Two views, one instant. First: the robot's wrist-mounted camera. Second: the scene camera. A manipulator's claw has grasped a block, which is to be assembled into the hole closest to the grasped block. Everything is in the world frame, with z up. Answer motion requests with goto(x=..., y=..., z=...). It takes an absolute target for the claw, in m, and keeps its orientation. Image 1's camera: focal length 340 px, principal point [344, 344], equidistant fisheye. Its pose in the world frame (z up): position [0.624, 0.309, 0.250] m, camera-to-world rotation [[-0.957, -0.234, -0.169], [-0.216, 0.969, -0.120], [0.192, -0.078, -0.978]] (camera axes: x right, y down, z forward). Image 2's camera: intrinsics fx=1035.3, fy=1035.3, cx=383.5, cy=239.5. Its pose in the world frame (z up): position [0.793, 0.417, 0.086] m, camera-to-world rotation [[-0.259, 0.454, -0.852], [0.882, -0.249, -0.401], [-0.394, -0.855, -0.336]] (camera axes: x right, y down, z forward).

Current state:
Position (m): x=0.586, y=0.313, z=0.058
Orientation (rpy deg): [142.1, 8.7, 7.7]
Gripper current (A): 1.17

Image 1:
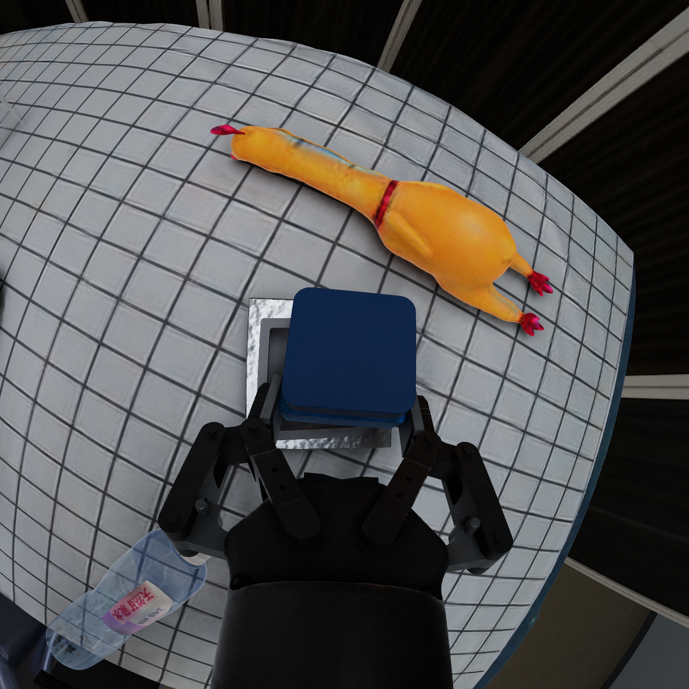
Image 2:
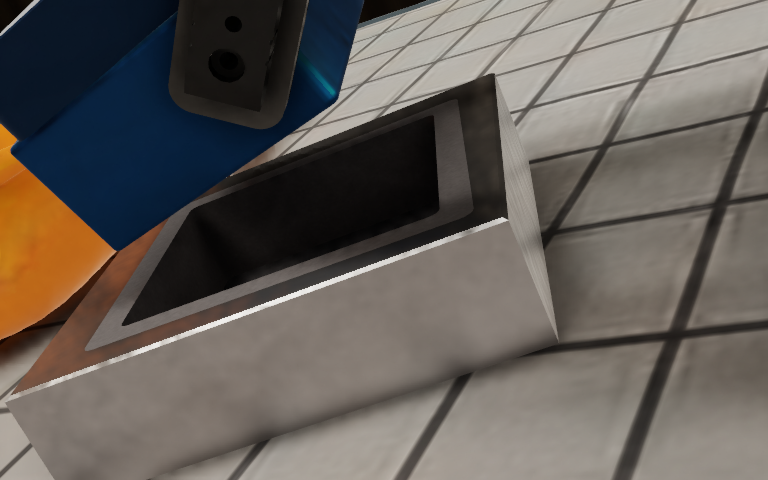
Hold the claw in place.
goto(x=0.586, y=0.313, z=0.058)

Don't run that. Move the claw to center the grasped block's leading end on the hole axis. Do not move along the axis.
goto(x=0.600, y=0.320, z=0.058)

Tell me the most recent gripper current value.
1.17 A
